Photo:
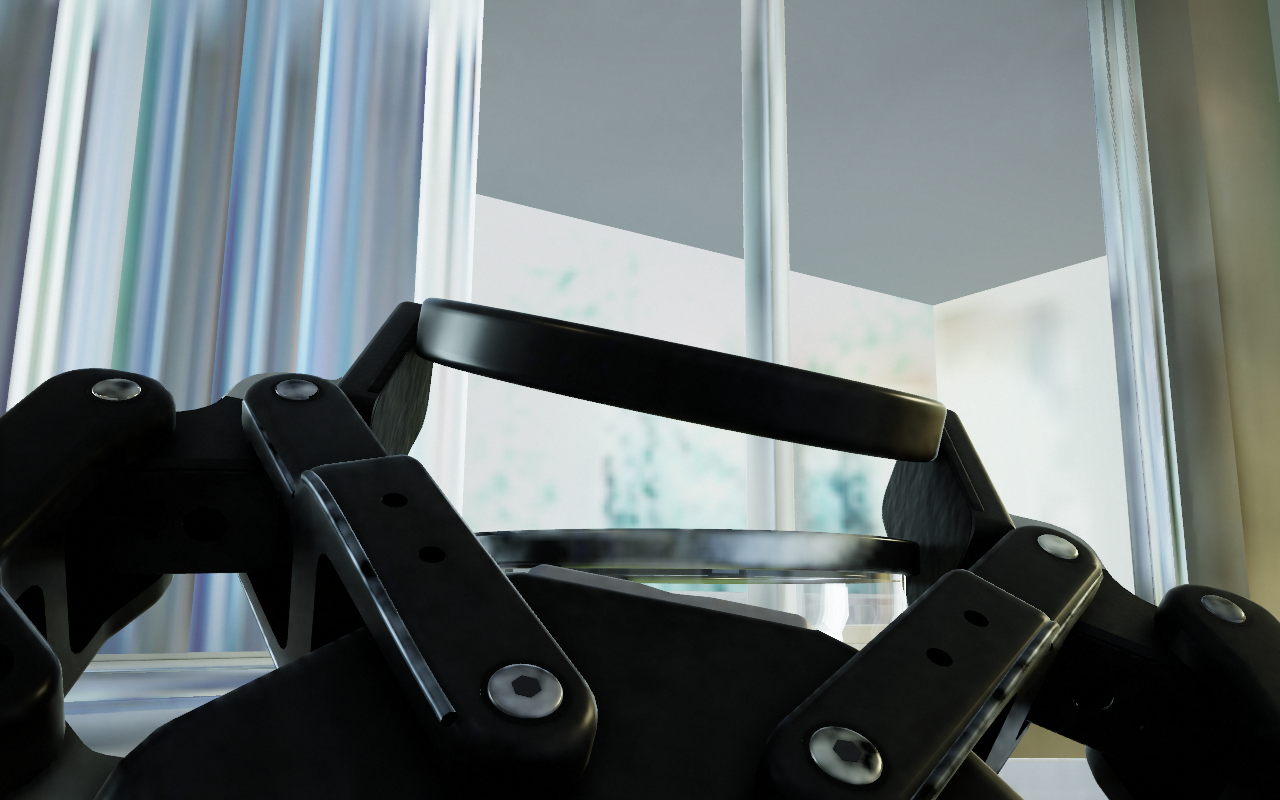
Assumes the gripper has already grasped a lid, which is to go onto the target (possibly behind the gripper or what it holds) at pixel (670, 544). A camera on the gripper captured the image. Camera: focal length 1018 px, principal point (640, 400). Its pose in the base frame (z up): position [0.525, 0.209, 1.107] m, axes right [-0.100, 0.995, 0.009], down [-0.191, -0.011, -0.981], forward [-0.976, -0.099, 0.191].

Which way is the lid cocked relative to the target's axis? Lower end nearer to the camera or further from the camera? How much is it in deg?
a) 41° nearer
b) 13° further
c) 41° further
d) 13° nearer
b

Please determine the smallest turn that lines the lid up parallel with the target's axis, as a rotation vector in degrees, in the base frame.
[12, -12, 0]

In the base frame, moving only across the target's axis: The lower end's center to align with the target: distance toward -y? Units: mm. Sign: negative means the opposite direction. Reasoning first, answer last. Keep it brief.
Move to the right ≈ -0.2 mm, along [-0.07, 1.00, 0.00]
Move further from the camera ≈ 4.0 mm, along [-1.00, -0.07, 0.00]
y: -0.2 × 1.0 + 4.0 × -0.07 = -0.5 mm
=> 0.5

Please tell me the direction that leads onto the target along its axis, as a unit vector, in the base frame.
[0.00, 0.00, -1.00]

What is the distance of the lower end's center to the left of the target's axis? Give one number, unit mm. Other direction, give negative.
-0.2

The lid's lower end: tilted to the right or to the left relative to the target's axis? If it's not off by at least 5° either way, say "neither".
left

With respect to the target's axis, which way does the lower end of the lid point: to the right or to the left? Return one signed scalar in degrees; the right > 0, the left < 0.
-12

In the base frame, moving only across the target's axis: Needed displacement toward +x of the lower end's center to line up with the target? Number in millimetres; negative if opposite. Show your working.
Move to the right ≈ -0.2 mm, along [-0.07, 1.00, 0.00]
Move further from the camera ≈ 4.0 mm, along [-1.00, -0.07, 0.00]
x: -0.2 × -0.07 + 4.0 × -1.0 = -4.0 mm
=> -4.0

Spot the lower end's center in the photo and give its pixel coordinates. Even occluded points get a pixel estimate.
(672, 406)

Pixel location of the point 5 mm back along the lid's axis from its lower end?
(678, 375)

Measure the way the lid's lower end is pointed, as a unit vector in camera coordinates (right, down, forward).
[-0.20, 0.98, 0.04]

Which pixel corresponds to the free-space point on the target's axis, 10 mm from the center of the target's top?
(670, 481)

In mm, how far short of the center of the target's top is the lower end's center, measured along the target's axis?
21.4 mm

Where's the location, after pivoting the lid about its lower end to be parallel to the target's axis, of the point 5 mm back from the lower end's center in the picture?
(672, 375)

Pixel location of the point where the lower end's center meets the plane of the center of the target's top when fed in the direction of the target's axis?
(671, 542)

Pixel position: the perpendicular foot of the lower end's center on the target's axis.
(671, 410)

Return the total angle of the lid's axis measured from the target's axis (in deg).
17°

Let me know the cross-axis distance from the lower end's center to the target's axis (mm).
4.0 mm
